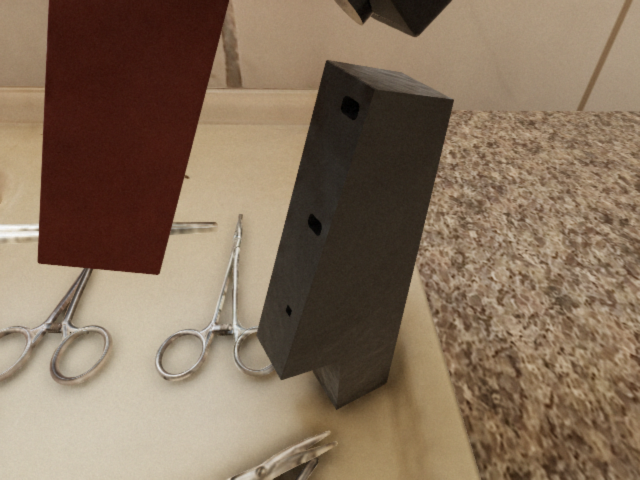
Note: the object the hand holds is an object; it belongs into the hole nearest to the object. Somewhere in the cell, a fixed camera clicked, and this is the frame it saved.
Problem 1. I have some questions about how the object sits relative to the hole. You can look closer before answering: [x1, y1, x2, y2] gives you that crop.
[200, 130, 390, 320]
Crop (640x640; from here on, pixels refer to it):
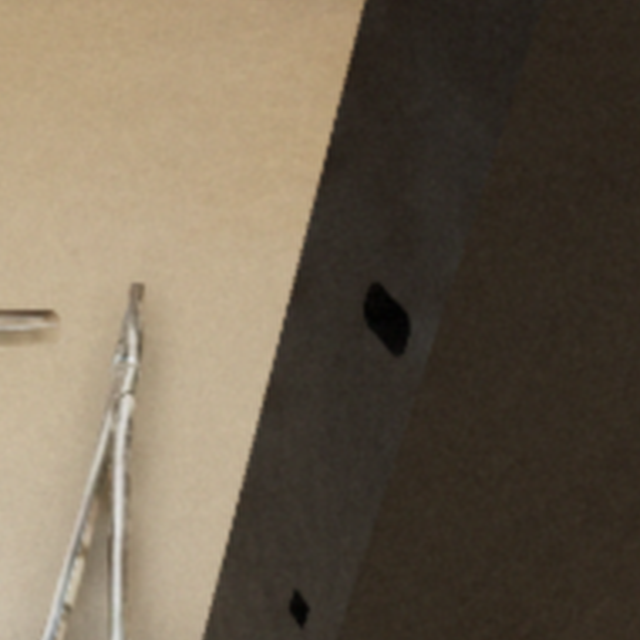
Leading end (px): [60, 327]
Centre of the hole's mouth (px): [386, 319]
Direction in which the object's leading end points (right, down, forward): [0.94, -0.04, 0.33]
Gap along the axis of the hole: 28.8 mm
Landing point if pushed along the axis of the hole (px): [393, 298]
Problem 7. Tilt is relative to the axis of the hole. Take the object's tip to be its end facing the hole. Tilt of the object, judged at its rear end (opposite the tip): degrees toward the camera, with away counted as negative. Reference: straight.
-15°
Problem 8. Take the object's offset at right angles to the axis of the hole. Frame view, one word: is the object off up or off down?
up
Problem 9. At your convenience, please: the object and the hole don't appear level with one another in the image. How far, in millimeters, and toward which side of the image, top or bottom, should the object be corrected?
Toward the bottom, 1.7 mm
